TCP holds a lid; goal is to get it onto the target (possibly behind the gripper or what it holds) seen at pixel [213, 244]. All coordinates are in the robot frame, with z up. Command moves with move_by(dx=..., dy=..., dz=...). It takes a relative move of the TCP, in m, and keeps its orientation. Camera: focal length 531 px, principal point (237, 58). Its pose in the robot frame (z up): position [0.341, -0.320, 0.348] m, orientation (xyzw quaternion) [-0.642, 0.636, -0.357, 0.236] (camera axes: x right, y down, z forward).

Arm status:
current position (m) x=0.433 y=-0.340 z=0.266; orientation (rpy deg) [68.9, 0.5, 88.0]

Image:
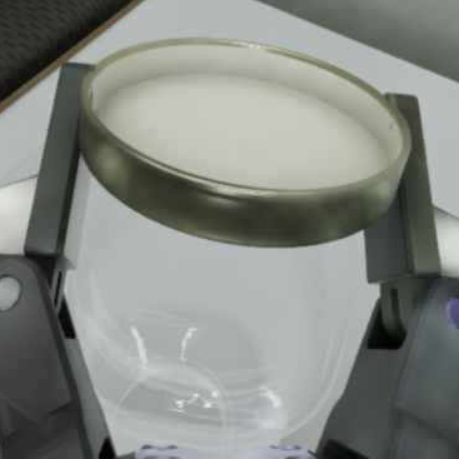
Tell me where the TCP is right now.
x=0.433 y=-0.340 z=0.266
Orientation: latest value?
[68.9, 0.5, 88.0]
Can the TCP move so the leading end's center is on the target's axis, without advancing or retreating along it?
move_by(dx=0.004, dy=-0.001, dz=0.000)
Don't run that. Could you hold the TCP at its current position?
move_by(dx=0.000, dy=0.000, dz=0.000)
